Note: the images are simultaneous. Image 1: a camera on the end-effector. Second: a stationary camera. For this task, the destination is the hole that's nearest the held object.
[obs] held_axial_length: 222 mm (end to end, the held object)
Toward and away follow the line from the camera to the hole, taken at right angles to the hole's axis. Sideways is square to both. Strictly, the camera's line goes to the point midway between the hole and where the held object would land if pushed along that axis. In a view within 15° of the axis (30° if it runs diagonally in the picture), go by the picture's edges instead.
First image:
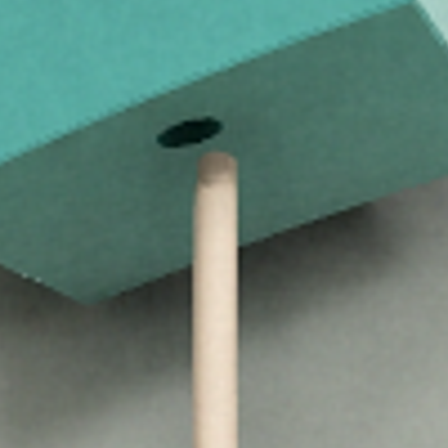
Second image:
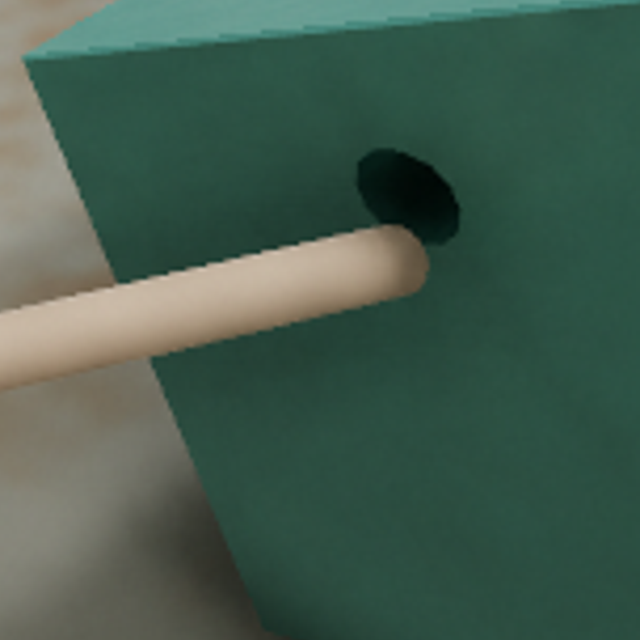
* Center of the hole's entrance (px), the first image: [189, 133]
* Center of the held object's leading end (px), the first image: [215, 159]
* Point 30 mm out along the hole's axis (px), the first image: [263, 388]
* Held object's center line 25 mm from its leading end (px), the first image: [220, 360]
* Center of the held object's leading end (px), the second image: [407, 257]
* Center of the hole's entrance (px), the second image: [406, 196]
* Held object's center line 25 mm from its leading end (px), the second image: [45, 346]
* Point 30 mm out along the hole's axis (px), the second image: [60, 442]
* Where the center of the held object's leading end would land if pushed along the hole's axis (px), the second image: [438, 234]
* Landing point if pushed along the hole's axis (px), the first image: [208, 136]

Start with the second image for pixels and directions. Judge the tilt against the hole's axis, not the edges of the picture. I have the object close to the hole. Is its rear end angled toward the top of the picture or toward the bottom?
Top

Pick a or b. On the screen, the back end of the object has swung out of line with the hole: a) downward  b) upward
b

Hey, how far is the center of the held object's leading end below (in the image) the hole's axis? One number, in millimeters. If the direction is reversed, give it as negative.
+3

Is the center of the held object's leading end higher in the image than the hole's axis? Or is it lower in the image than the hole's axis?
Lower

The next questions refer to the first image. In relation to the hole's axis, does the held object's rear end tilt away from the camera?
No

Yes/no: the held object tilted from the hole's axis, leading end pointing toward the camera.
No

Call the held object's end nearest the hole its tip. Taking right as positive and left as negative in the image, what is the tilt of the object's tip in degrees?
12°

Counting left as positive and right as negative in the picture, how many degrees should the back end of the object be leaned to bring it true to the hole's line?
-12°
